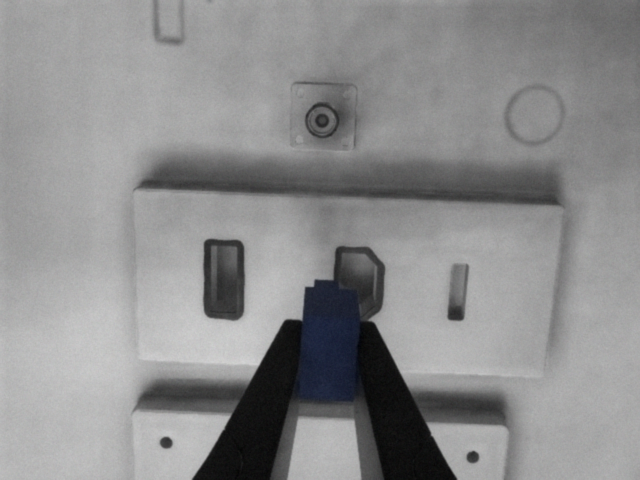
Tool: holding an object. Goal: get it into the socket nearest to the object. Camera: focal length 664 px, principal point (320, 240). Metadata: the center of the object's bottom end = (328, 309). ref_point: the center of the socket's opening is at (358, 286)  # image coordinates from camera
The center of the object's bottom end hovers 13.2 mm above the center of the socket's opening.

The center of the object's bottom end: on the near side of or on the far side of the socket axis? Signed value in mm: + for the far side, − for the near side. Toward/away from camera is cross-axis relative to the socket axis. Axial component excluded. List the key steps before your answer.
Leading end at (328, 309), socket at (358, 286)
Gap along the axis ≈ 13.2 mm
Pushed straight in, it lands at (329, 293)
Its miss has a component of 6.2 px to the far side
Scale that way ≈ 3.45 px/mm
Offset = 6.2 / 3.45 = 1.8 mm
Answer: 1.8

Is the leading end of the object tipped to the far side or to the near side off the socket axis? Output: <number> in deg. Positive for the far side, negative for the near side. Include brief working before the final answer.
Leading end at (328, 309)
20 mm back along its center line: (328, 345)
If it were straight, that would be at (327, 339)
The difference has a component of 6.7 px to the far side
At about 4.08 px/mm, that's 6.7 / 4.08 = 1.6 mm
Its tail end leans asin(1.6 / 20) = 5° that way, so its leading end points to the near side
Answer: -5

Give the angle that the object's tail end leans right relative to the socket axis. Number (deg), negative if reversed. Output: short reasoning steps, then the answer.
Leading end at (328, 309)
20 mm back along its center line: (328, 345)
If it were straight, that would be at (327, 339)
The difference has a component of 0.4 px right
At about 4.37 px/mm, that's 0.4 / 4.37 = 0.1 mm
Its tail end leans asin(0.1 / 20) = 0° that way
Answer: 0

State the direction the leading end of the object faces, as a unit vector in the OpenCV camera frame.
[0.01, -0.32, 0.95]

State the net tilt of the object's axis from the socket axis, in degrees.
5
